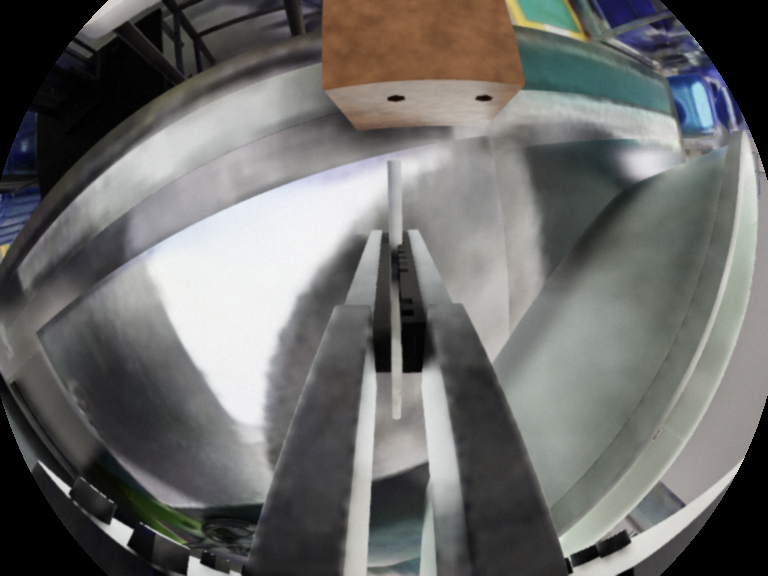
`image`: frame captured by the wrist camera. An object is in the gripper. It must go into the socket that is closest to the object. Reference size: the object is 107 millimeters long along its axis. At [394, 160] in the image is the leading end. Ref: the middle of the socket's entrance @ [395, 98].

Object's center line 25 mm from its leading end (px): [395, 244]
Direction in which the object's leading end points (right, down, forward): [-0.03, -0.89, -0.45]
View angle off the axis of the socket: 67 degrees
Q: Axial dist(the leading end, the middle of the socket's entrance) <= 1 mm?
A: No
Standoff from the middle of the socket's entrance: 18.2 mm
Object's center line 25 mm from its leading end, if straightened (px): [399, 247]
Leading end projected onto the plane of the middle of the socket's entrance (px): [390, 101]
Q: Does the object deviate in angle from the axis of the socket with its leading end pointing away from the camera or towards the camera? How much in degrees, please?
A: 10 degrees towards
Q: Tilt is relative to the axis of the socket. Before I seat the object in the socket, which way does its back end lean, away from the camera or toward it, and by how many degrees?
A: Away from the camera, by 10 degrees.
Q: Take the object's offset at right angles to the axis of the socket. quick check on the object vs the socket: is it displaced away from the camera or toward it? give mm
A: away from the camera, 1.9 mm
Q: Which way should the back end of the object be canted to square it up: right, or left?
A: It should be canted right.
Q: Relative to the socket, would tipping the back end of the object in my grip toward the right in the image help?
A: Yes
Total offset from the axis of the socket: 2.5 mm
